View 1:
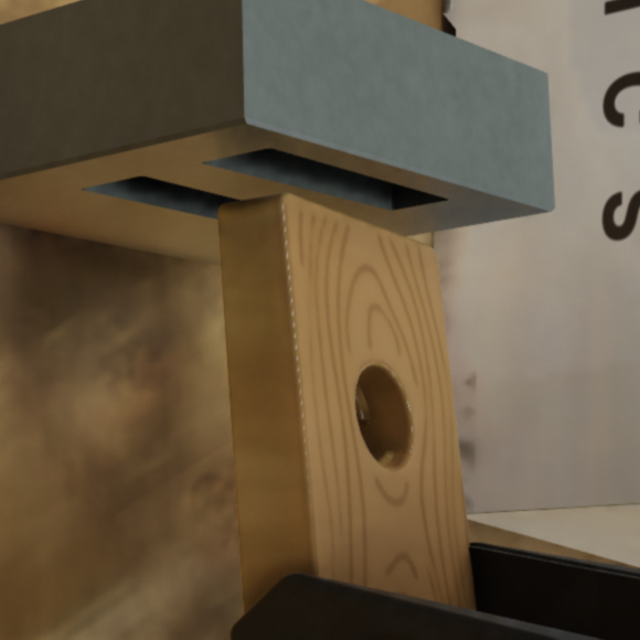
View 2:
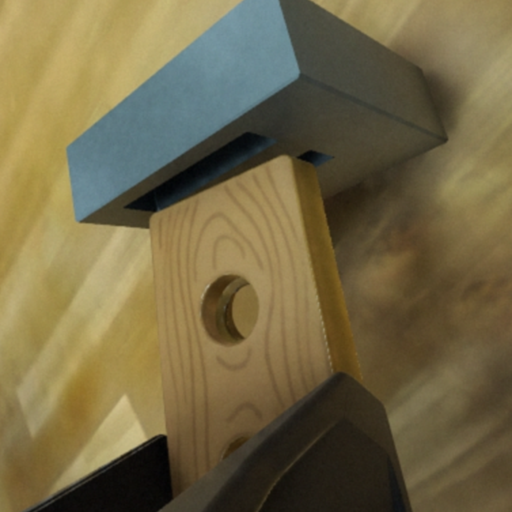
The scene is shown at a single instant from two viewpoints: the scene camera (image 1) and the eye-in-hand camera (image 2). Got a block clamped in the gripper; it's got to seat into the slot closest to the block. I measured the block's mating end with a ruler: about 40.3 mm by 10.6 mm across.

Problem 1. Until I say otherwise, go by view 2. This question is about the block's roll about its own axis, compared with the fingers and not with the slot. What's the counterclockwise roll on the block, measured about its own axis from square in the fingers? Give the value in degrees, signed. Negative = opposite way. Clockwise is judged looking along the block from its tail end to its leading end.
-0.1
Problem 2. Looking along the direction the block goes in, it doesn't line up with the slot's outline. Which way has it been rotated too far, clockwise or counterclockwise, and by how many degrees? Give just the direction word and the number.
clockwise 4.2
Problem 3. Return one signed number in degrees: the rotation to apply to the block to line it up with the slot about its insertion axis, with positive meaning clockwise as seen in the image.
-4.2
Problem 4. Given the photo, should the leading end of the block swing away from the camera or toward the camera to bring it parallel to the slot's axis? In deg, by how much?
Toward, 2.5°
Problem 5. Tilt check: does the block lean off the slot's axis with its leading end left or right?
Right
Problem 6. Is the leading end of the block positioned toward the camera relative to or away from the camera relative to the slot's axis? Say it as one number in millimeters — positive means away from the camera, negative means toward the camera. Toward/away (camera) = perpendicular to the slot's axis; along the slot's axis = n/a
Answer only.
-0.4
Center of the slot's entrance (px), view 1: [333, 181]
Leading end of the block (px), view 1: [334, 220]
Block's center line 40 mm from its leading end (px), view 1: [358, 515]
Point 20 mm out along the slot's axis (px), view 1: [338, 330]
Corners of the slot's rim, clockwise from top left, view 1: [200, 162], [269, 147], [454, 199], [388, 211]
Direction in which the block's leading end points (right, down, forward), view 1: [-0.07, -0.96, 0.27]
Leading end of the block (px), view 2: [224, 187]
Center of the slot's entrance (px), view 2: [195, 177]
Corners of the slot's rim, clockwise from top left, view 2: [122, 208], [245, 130], [280, 141], [157, 212]
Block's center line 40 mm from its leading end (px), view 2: [252, 373]
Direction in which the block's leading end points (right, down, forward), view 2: [-0.13, -0.92, 0.36]
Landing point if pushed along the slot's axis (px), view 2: [220, 170]
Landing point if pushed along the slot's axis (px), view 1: [333, 191]
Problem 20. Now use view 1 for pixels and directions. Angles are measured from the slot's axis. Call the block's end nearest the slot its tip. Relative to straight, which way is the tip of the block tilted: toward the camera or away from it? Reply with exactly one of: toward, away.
away
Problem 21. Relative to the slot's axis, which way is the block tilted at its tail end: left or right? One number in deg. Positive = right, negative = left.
2.8
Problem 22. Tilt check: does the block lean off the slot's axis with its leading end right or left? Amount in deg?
Left, 2.8°
